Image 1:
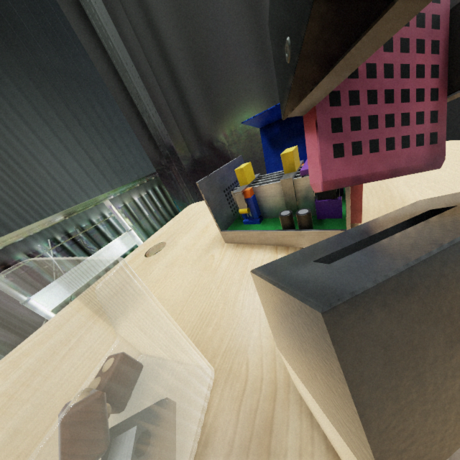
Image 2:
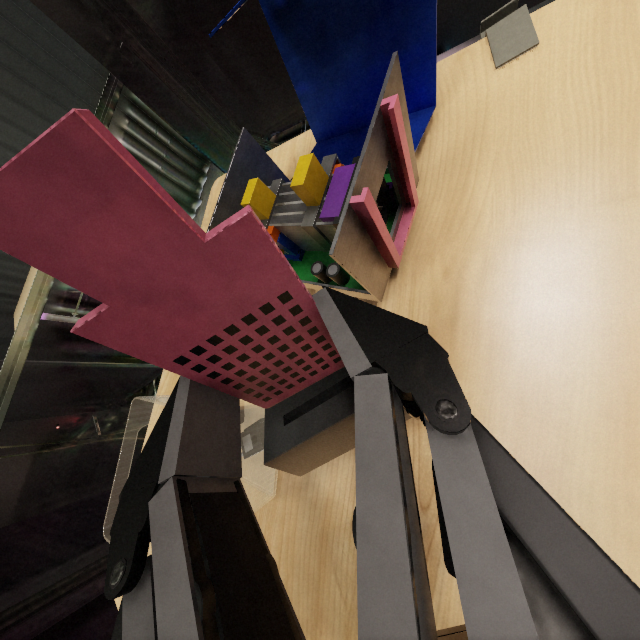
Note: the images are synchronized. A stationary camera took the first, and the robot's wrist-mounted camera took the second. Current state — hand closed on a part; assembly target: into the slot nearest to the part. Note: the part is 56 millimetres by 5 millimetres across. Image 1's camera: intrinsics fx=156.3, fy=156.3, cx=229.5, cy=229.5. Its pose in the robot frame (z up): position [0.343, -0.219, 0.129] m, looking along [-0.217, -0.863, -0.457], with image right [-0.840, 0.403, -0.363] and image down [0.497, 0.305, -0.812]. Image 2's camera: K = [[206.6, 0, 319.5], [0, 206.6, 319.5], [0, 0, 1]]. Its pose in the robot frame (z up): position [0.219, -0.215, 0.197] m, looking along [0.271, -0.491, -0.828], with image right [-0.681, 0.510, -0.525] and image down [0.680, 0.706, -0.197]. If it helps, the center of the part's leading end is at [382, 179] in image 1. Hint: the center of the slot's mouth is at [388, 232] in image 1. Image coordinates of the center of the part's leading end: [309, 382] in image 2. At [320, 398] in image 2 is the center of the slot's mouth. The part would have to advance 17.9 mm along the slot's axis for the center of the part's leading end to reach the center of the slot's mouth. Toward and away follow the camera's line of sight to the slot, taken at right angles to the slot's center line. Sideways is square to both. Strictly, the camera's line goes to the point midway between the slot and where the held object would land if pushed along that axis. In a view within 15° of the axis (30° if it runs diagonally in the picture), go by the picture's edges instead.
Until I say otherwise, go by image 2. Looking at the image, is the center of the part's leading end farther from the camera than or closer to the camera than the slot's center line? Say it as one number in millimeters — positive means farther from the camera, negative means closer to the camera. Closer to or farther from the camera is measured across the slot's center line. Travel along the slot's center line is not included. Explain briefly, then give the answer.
Image 2: leading end at [309, 382], slot at [320, 398]
Image 1: leading end at [382, 179], slot at [388, 232]
Let g be the gap along the axis, d the offset away from image 2's camera, and s the offset downward in image 2
s ≈ -3.5 mm
In image 2 it looks 9.5 mm out along the axis: 0.67 g + 0.74 d + 0.01 s = 9.5
In image 1 it looks 18.2 mm out along the axis: 0.97 g + 0.01 d - 0.23 s = 18.2
Solving: g = 18.0 mm, d = -3.4 mm
=> -3.4
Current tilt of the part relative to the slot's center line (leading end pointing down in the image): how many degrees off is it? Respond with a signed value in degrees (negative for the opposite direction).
-1
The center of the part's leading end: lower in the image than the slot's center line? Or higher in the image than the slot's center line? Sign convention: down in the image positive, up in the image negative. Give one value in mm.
-3.5
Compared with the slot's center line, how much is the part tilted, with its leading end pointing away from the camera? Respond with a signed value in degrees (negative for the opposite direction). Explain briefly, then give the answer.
If it were straight, the part would be seen about 47° from end-on
It's seen about 33° from end-on
Its tail end leans 47 - 33 = 14° closer to the camera, so its leading end points farther from the camera
=> 14
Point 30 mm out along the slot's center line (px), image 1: [357, 152]
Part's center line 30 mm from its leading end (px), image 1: [379, 84]
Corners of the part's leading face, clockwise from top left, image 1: [312, 193], [426, 171], [442, 168], [323, 191]
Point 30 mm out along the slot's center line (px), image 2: [289, 375]
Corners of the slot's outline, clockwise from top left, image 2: [283, 415], [358, 369], [363, 379], [283, 426]
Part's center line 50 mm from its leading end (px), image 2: [251, 339]
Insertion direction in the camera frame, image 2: [0.56, 0.62, 0.56]
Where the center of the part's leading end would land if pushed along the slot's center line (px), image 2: [327, 395]
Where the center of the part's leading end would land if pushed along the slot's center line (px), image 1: [400, 227]
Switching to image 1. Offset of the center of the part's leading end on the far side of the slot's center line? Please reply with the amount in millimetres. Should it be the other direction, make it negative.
3.4
